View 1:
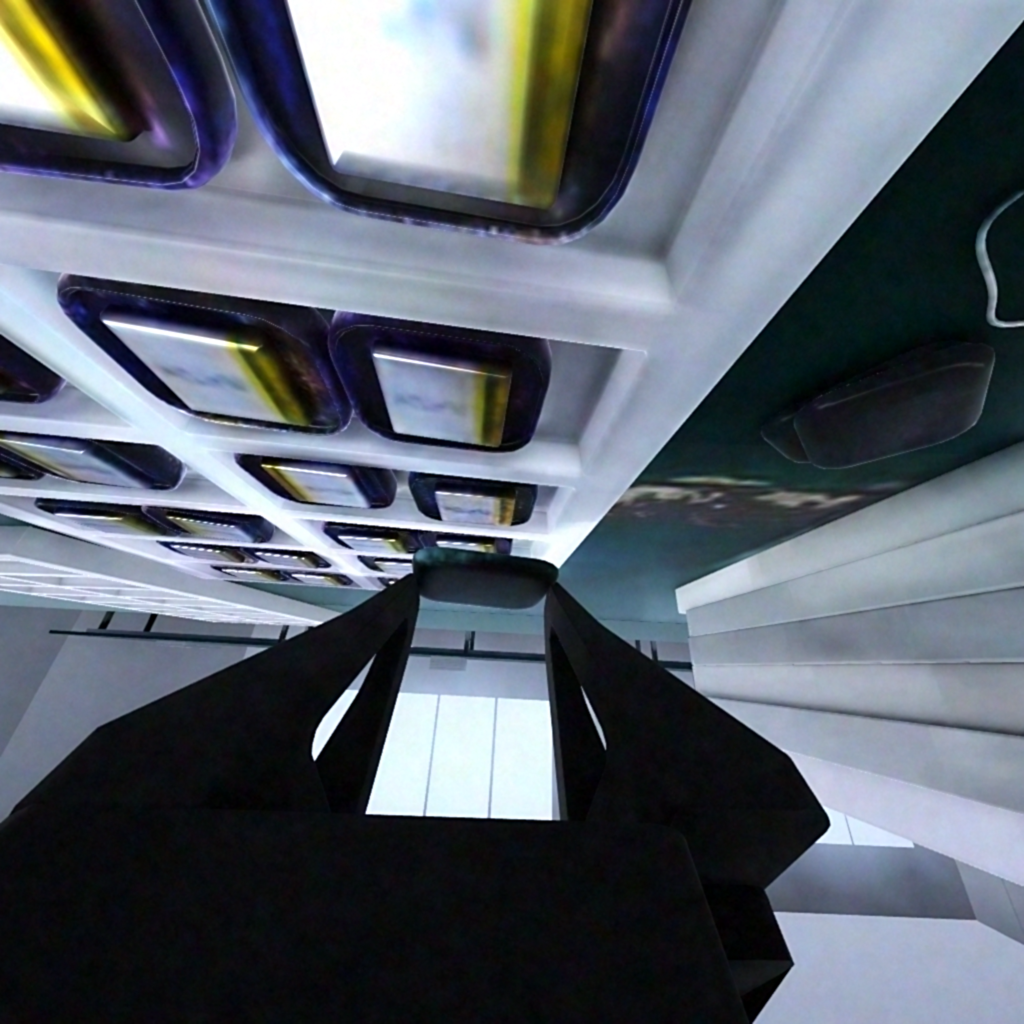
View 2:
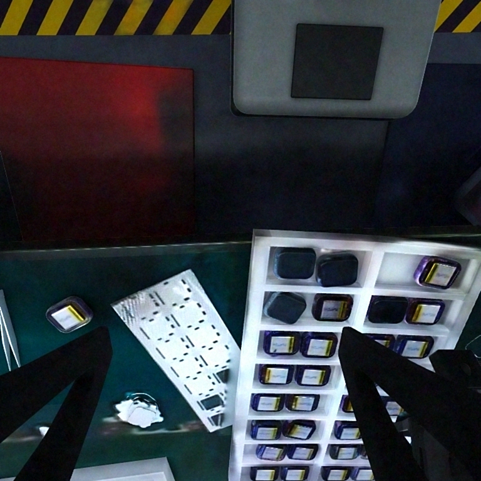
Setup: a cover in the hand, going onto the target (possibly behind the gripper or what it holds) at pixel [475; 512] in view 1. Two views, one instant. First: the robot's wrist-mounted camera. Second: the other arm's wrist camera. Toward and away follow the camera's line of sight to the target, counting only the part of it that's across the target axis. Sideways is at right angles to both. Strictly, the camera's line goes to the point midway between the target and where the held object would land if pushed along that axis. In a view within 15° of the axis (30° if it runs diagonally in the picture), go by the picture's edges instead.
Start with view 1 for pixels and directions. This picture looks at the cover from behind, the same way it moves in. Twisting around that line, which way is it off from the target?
Clockwise.

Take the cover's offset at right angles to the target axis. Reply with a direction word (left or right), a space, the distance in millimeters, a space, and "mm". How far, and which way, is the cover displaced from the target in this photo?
right 5.1 mm

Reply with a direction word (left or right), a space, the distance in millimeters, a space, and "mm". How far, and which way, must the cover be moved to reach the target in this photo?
left 5.1 mm

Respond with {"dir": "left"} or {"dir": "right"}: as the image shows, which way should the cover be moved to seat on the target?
{"dir": "left"}

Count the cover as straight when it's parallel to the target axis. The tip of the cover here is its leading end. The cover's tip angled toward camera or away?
away

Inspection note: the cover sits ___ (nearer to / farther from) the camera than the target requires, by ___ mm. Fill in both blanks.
Nearer to, 7.2 mm

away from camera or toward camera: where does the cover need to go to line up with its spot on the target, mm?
away from camera, 7.2 mm
